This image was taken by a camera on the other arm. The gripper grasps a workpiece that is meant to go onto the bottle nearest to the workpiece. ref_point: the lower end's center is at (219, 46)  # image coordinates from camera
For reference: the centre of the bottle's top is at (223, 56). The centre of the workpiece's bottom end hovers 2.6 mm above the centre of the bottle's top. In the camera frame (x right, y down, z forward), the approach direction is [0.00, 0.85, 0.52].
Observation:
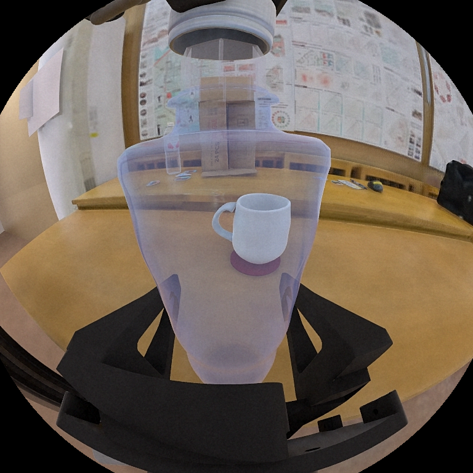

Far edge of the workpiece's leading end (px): (220, 60)
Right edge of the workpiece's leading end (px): (270, 52)
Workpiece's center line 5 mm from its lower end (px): (220, 34)
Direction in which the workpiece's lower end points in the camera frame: [-0.07, 0.81, 0.59]
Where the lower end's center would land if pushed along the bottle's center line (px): (219, 53)
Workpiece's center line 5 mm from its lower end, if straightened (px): (219, 35)

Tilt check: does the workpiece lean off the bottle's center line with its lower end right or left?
Left

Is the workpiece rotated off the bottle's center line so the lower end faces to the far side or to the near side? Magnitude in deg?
Far side, 5°

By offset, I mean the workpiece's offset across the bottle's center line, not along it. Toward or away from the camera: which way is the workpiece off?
Toward the camera

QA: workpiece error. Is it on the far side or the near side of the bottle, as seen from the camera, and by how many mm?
Near side, 3 mm
